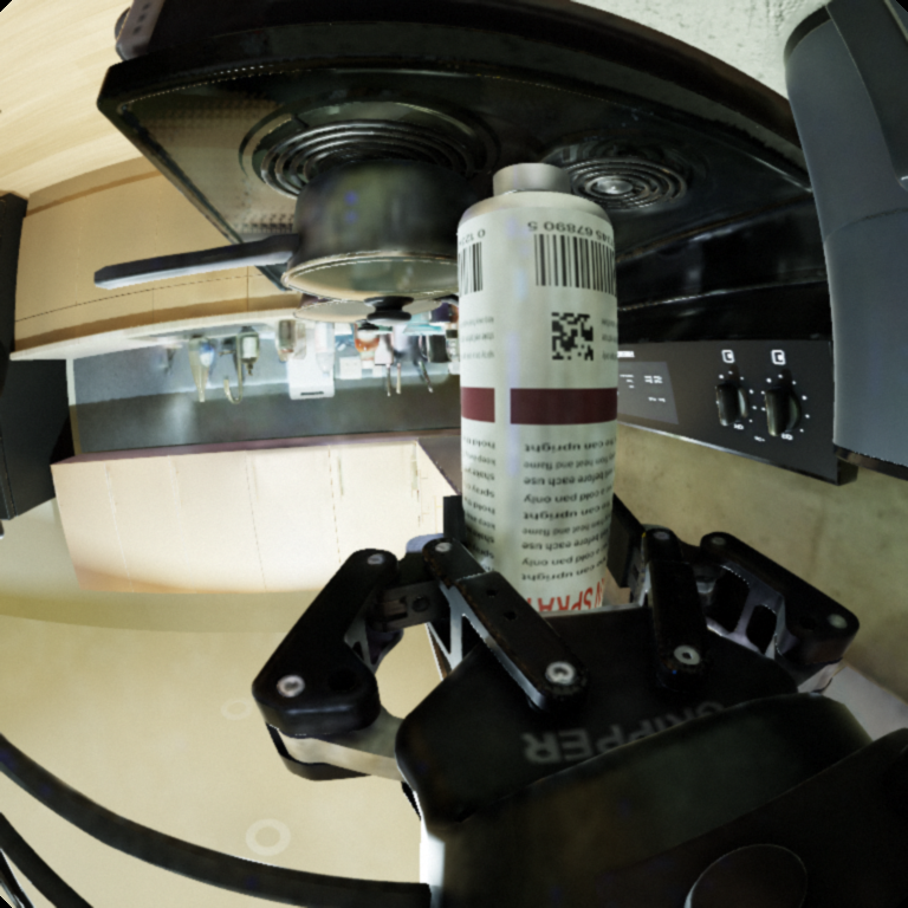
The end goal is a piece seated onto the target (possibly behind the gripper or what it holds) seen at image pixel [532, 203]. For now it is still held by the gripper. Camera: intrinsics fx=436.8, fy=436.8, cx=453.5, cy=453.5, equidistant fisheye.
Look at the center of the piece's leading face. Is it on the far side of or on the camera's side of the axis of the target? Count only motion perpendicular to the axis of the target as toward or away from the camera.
far side
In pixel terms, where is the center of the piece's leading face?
[534, 217]
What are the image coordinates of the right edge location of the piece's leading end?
[607, 218]
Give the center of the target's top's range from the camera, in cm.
15.5 cm
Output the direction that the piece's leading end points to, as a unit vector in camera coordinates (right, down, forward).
[-0.02, -0.98, -0.19]
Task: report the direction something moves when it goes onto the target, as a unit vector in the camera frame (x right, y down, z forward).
[-0.02, -0.98, -0.20]
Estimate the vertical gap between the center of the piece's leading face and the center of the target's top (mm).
3.6 mm
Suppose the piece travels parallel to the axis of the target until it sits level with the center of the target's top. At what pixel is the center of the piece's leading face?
[533, 208]
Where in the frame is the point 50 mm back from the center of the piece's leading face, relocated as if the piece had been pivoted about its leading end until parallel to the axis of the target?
[539, 359]
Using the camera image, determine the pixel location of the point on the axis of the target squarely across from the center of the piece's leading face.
[533, 213]
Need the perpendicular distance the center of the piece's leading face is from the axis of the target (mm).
4.5 mm
